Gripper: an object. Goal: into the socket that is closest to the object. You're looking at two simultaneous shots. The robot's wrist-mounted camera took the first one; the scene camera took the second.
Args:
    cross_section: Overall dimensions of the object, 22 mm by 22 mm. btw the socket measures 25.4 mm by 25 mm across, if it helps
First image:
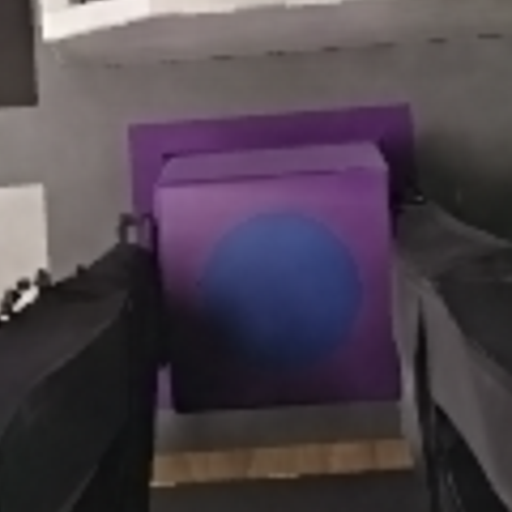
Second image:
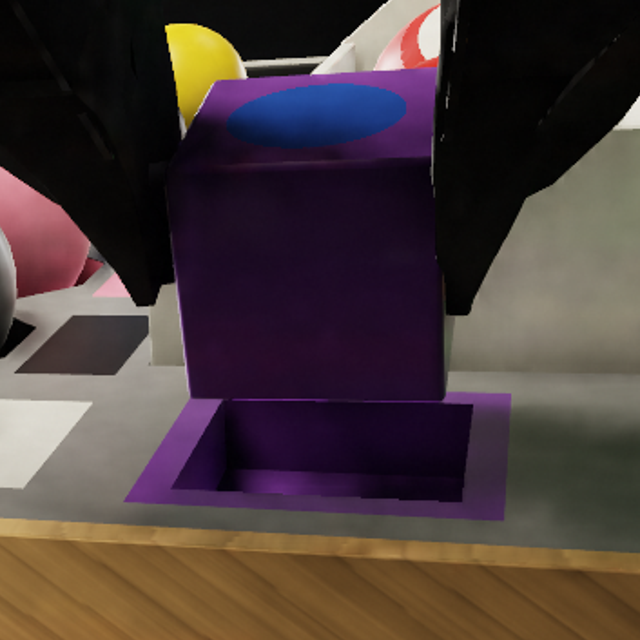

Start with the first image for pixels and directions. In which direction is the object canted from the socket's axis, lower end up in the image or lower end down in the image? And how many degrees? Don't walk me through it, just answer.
12 degrees up

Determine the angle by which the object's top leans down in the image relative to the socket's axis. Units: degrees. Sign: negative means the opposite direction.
12

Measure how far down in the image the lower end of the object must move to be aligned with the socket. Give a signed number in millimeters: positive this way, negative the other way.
0.2

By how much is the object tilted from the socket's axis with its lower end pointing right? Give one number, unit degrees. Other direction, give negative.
0

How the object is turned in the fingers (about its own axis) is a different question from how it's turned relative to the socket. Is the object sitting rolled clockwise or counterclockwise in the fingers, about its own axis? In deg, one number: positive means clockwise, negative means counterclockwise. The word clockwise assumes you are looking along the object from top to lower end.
-1
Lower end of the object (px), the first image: (279, 252)
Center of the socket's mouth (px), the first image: (279, 256)
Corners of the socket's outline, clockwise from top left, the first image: (159, 152), (385, 138), (401, 364), (171, 376)
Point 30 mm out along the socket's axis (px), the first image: (279, 247)
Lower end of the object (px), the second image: (328, 343)
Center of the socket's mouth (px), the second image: (328, 444)
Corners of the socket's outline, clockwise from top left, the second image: (223, 397), (477, 405), (459, 503), (165, 487)
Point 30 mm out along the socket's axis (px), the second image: (325, 124)
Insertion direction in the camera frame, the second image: [0.09, 0.93, 0.34]
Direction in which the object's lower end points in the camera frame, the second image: [0.16, 0.85, 0.51]
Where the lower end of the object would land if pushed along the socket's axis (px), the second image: (329, 443)
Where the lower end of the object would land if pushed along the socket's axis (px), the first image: (279, 254)
